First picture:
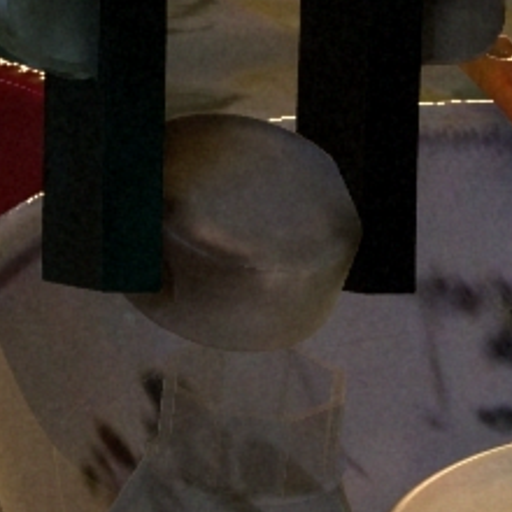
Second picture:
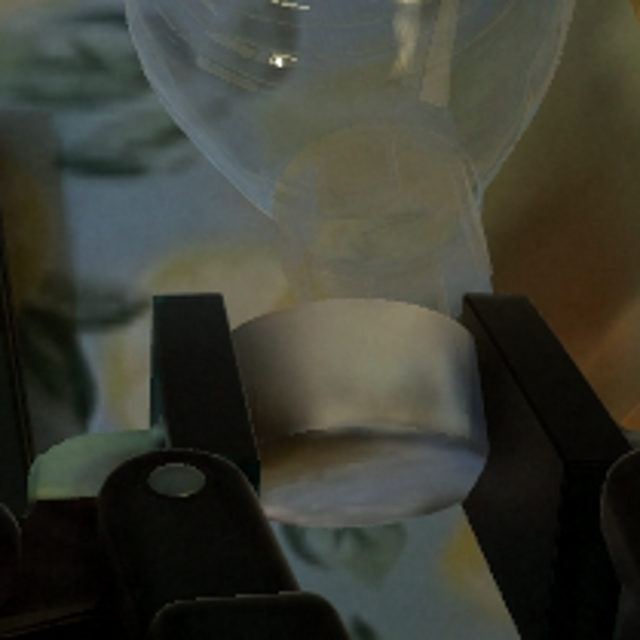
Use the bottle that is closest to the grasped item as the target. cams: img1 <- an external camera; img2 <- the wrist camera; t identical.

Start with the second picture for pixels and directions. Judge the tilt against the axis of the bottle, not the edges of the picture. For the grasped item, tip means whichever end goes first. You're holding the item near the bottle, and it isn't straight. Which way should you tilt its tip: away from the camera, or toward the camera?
away
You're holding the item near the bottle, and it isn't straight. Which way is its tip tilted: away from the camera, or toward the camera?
toward
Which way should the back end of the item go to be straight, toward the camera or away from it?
Toward the camera, by 19°.
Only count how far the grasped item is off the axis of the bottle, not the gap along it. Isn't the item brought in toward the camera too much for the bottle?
Yes
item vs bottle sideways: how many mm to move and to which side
5.9 mm, right
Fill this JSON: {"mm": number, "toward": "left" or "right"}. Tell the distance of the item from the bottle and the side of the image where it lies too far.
{"mm": 5.9, "toward": "left"}
